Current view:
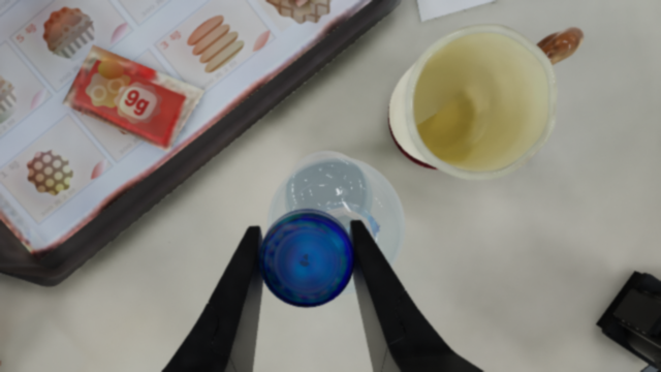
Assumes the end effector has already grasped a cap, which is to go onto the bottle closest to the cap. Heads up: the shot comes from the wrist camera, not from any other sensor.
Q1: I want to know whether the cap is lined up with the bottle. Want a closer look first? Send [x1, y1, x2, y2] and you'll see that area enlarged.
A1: [180, 150, 390, 360]
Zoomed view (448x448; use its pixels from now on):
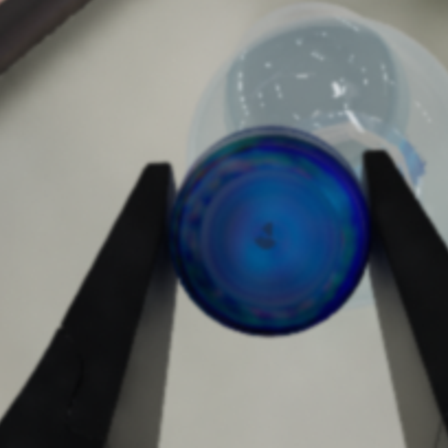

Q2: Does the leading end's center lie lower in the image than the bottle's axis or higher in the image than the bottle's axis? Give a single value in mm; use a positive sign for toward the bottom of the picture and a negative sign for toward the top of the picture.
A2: -0.6

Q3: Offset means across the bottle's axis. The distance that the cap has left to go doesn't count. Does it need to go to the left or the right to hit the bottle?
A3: right

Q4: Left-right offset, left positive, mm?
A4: 13.5 mm

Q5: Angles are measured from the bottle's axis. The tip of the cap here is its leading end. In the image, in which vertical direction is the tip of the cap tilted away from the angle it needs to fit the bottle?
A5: Down

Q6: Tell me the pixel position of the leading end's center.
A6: [271, 218]

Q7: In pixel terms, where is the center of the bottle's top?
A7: [345, 204]

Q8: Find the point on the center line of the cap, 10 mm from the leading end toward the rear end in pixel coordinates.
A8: [270, 231]

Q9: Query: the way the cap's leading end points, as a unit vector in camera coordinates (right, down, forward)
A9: [-0.05, -0.04, 1.00]

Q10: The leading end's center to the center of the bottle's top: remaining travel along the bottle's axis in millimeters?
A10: Can't tell exactly when looking along the axis: roughly 7 to 25 mm. A look from the side would settle it.

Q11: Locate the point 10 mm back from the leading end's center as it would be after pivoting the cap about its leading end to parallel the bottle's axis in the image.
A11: [270, 235]

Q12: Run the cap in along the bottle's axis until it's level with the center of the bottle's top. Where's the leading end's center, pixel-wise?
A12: [271, 202]
